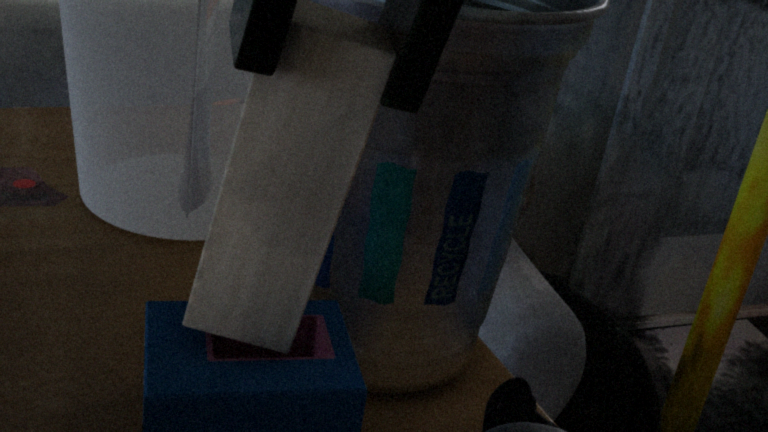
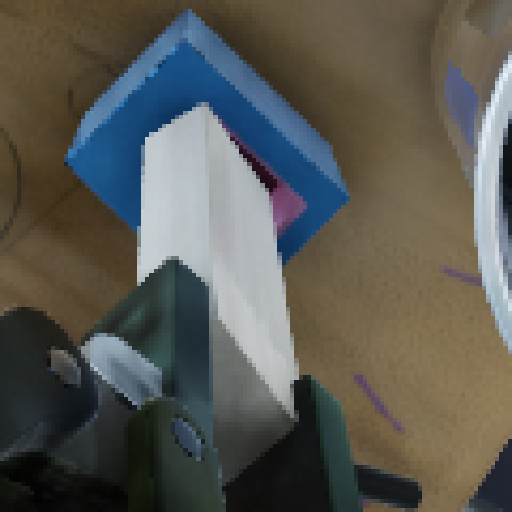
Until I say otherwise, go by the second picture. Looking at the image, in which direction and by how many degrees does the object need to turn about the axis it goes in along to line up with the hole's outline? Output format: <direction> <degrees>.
counterclockwise 13.1

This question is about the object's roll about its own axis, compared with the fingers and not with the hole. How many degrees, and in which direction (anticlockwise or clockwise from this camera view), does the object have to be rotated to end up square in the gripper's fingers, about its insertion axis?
11.8°, anticlockwise

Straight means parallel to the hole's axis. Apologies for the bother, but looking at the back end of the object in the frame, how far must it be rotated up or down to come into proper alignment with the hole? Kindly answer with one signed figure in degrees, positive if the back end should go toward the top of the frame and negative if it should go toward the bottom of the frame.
+11.7°

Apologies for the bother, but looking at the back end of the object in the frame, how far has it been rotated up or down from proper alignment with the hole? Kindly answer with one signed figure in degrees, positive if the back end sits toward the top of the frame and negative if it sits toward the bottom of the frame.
-11.7°

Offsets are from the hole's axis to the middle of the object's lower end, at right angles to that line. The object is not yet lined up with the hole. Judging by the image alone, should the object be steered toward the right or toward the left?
Toward the right

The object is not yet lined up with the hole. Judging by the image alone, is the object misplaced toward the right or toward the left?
Toward the left

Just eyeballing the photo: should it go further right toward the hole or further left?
It should go further right.

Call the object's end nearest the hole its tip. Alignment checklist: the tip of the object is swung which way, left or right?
left

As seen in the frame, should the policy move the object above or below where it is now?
Below
